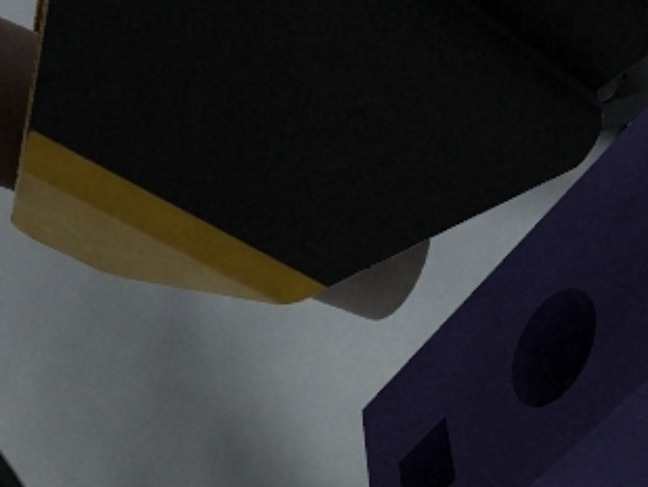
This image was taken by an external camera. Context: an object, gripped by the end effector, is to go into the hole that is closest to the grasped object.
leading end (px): [398, 259]
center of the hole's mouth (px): [552, 347]
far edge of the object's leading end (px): [374, 248]
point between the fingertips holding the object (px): [59, 187]
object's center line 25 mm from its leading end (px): [243, 198]
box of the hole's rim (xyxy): [512, 287, 595, 407]
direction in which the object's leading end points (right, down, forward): [0.83, 0.29, 0.48]
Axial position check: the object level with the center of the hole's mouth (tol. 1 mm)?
no
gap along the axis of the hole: 32 mm
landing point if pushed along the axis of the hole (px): [561, 336]
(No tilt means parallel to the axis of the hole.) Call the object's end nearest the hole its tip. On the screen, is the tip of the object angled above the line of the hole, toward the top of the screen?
Yes
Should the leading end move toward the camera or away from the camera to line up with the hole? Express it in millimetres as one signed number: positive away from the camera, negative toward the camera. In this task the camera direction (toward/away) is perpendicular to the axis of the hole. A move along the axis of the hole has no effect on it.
1
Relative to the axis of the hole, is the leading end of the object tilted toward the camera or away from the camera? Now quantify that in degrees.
1° toward
